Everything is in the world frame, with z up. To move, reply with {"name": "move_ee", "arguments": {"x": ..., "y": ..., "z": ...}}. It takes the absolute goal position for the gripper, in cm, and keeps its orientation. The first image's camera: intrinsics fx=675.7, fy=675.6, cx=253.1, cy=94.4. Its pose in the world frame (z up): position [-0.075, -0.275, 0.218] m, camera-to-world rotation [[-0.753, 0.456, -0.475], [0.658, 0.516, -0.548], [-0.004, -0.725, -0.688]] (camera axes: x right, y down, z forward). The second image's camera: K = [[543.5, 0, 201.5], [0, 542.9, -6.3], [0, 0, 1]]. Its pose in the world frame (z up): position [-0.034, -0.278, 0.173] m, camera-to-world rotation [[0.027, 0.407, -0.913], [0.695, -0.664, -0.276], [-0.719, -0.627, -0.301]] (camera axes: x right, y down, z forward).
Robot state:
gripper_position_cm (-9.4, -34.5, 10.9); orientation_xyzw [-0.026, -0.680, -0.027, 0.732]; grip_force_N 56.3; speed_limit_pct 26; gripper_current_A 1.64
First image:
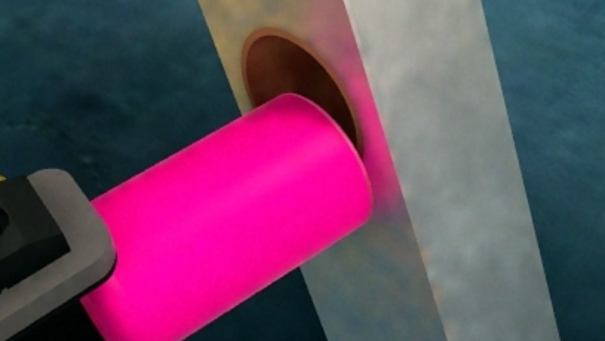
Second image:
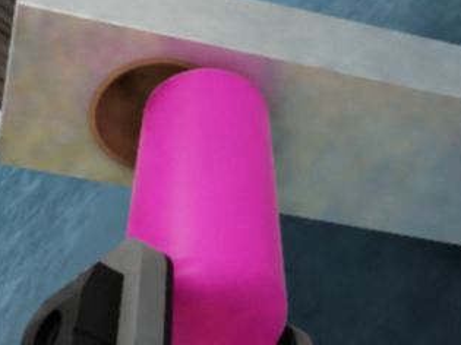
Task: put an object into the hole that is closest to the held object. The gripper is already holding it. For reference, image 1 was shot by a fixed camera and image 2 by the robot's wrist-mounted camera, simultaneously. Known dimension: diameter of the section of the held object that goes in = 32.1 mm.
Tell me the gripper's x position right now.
-9.4
